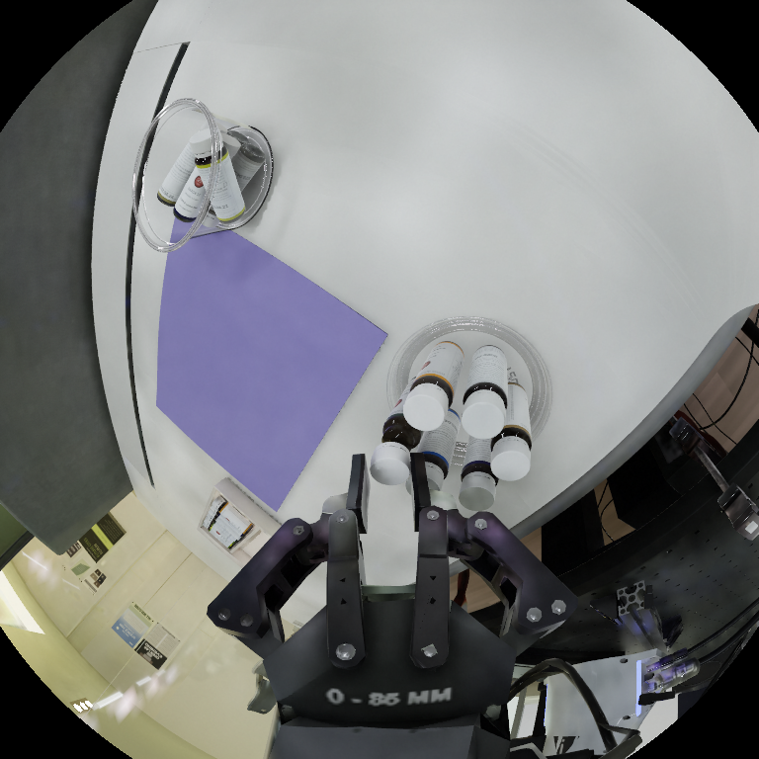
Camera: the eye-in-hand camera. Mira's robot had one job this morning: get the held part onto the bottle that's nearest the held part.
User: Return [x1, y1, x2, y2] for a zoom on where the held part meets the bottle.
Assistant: [330, 410, 430, 510]
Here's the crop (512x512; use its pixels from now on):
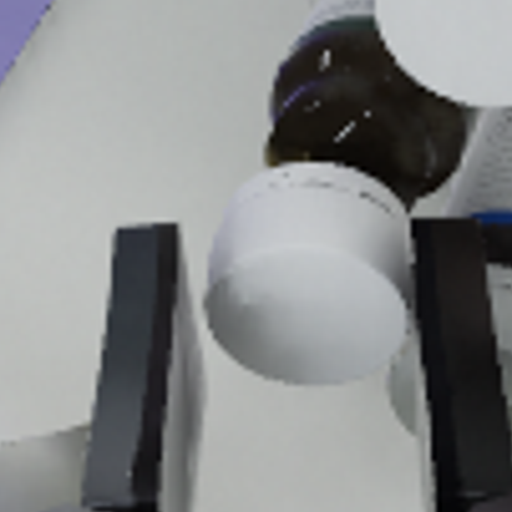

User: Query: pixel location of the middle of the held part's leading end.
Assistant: [316, 232]

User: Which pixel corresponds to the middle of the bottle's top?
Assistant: [341, 171]

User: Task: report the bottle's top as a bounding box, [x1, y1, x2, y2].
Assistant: [265, 104, 419, 234]

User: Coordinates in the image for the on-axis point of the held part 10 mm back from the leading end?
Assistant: [309, 297]

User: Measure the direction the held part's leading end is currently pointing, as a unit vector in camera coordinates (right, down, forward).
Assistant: [0.11, -0.49, 0.86]

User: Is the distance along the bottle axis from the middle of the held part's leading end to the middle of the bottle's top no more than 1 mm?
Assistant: No

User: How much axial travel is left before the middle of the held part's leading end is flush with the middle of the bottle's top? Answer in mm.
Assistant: 8.3 mm

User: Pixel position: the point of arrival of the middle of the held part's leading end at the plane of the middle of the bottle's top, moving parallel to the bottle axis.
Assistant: [340, 187]

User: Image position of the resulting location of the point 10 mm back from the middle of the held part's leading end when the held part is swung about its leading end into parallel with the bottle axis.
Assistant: [286, 291]

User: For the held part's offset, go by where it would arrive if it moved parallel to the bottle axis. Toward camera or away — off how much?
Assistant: 2.2 mm away from the camera.

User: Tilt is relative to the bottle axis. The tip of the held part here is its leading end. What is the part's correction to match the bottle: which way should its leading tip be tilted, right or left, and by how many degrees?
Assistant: Right, 14 degrees

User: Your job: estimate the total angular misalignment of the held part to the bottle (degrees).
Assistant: 14
